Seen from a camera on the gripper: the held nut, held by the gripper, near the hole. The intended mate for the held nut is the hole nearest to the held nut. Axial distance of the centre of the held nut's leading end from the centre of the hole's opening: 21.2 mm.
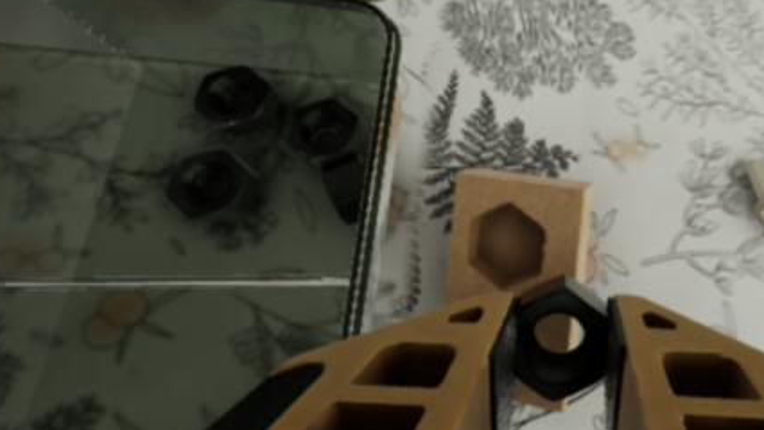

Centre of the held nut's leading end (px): (560, 324)
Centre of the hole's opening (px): (505, 245)
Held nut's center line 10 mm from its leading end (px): (558, 344)
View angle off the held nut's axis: 19°
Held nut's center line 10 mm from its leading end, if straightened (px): (546, 348)
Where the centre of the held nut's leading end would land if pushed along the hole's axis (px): (580, 286)
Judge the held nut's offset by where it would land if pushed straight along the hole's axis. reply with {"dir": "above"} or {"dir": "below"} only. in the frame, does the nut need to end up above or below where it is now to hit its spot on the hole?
{"dir": "above"}
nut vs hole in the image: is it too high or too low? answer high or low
low
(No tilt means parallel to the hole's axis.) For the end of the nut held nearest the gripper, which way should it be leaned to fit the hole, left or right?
left
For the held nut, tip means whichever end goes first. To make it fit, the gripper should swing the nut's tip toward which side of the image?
Right
